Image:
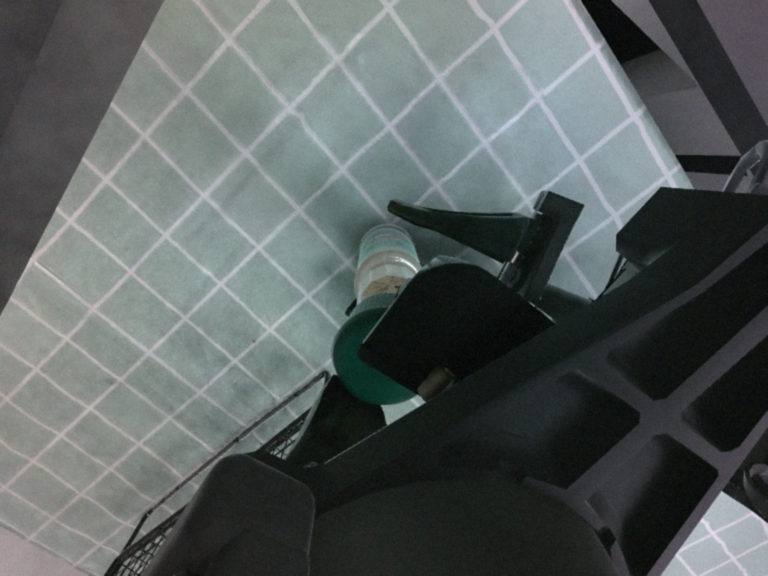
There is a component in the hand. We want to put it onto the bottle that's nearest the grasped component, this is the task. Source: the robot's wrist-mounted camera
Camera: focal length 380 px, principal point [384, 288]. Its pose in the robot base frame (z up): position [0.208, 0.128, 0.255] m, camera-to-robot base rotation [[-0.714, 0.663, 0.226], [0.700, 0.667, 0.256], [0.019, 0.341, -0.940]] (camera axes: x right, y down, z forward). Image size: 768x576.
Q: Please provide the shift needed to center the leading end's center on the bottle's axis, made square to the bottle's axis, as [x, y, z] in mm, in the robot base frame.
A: [-2.9, -0.2, 0.0]

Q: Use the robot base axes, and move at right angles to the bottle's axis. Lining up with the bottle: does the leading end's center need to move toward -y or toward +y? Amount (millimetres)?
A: 0.2 mm -y

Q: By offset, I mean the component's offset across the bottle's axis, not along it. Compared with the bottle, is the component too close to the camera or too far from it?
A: Too far

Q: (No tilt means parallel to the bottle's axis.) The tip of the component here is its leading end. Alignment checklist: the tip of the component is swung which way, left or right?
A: right

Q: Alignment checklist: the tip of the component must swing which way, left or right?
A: left

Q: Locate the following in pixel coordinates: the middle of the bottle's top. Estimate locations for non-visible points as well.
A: [391, 306]

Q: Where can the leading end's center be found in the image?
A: [388, 332]

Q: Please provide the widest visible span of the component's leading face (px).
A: 84

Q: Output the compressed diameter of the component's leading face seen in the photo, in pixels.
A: 76

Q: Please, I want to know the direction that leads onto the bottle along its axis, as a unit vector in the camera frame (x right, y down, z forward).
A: [-0.02, -0.34, 0.94]

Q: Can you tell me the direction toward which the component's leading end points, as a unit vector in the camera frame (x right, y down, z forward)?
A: [0.05, -0.31, 0.95]

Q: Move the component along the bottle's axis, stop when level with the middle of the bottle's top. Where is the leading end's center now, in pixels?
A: [387, 310]

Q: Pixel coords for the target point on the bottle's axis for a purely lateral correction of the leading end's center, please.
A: [393, 327]
